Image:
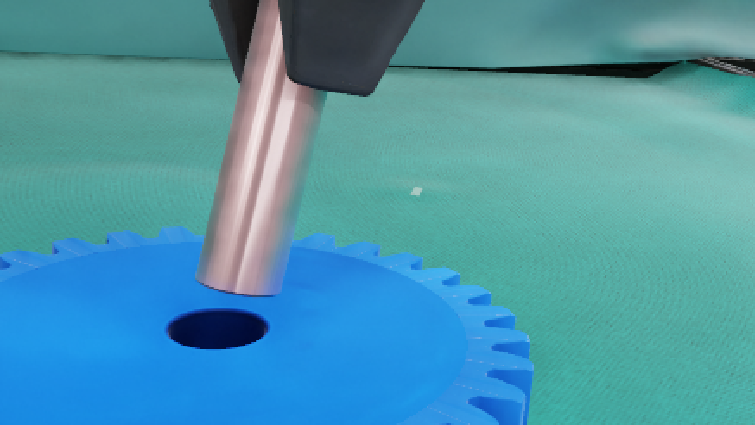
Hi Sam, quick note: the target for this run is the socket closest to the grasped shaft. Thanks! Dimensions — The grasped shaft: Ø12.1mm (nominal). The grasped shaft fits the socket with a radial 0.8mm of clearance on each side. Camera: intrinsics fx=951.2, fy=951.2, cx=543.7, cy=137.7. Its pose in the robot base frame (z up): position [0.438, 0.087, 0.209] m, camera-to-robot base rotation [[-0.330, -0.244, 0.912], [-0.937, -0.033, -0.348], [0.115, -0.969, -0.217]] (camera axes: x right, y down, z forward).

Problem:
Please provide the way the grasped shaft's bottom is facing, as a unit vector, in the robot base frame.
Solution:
[-0.17, 0.18, -0.97]

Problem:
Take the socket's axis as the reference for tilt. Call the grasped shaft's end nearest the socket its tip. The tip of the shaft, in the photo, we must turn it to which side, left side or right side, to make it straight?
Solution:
right

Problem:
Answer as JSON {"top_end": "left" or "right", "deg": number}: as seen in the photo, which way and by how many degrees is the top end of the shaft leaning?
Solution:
{"top_end": "right", "deg": 10}

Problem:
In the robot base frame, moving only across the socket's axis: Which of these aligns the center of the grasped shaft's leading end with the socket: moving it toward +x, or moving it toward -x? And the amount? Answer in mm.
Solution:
+x, 7.5 mm

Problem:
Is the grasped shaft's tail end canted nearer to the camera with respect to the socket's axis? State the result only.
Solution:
No

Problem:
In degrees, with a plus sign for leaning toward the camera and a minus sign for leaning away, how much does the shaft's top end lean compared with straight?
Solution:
-10°

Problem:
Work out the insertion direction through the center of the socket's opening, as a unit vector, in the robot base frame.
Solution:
[0.00, 0.00, -1.00]

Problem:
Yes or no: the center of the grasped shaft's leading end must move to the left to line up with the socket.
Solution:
Yes

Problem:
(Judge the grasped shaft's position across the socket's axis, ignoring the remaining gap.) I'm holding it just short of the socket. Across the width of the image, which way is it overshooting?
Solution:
To the right.

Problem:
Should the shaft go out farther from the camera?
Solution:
Yes

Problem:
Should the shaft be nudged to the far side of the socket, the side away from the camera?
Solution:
Yes

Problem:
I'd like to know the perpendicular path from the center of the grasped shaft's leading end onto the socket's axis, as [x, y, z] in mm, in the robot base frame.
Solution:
[7.5, 2.2, 0.0]

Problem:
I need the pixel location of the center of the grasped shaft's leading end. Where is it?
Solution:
x=237, y=286

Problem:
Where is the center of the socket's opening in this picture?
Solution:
x=218, y=327

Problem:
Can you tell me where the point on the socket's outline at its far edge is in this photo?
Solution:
x=219, y=308

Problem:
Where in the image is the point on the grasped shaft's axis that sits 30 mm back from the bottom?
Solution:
x=285, y=85

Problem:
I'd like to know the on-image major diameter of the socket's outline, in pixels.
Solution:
96 px

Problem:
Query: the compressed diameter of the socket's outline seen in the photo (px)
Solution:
38 px

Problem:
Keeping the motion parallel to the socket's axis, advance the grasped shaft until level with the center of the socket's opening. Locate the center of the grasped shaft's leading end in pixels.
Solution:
x=234, y=348
